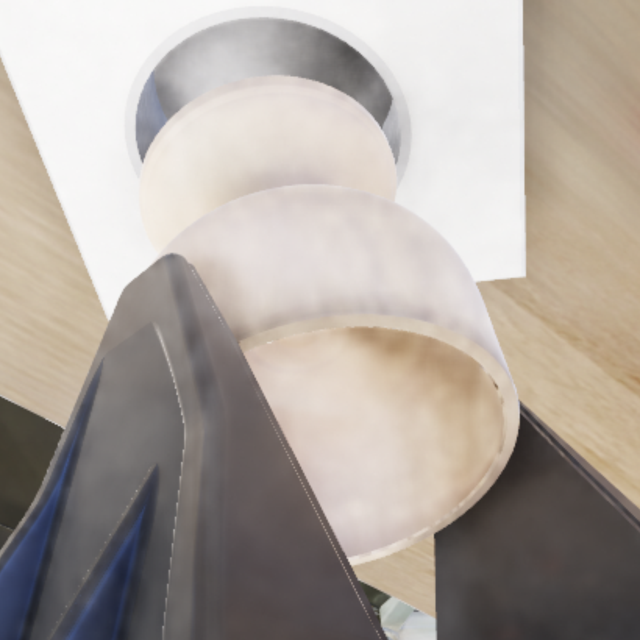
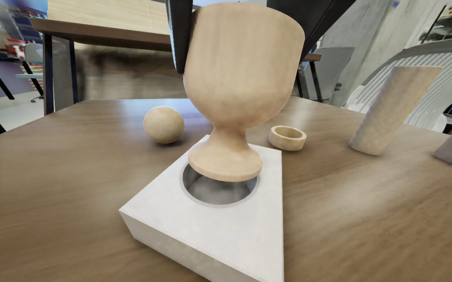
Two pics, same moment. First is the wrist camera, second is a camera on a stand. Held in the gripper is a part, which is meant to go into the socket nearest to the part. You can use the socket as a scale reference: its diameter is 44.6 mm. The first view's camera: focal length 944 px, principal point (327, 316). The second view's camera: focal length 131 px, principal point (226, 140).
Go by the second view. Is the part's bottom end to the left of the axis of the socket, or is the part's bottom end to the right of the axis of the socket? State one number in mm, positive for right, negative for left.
2.5
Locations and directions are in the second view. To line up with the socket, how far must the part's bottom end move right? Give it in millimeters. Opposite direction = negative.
-2.5
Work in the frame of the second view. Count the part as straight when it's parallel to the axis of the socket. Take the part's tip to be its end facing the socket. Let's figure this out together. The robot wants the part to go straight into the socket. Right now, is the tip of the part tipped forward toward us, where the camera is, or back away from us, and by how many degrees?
Forward toward us, 9 degrees.
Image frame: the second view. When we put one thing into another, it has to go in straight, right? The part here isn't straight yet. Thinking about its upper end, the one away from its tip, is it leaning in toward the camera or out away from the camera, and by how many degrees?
Out away from the camera, 9 degrees.
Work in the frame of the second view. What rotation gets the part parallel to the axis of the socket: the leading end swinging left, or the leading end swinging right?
right
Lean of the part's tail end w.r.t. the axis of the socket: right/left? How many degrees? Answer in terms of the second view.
right, 5°
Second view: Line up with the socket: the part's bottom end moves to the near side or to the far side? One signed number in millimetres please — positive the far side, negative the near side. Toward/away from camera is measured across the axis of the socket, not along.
0.8
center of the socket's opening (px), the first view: (268, 142)
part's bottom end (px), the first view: (268, 189)
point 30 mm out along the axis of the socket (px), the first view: (256, 252)
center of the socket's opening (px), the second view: (220, 171)
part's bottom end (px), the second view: (225, 159)
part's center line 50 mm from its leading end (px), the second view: (240, 58)
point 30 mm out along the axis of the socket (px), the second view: (222, 126)
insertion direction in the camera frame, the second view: [-0.05, 0.87, 0.48]
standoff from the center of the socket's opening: 10.2 mm
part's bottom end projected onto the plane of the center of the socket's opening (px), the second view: (224, 172)
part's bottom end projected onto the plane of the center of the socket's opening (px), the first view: (271, 155)
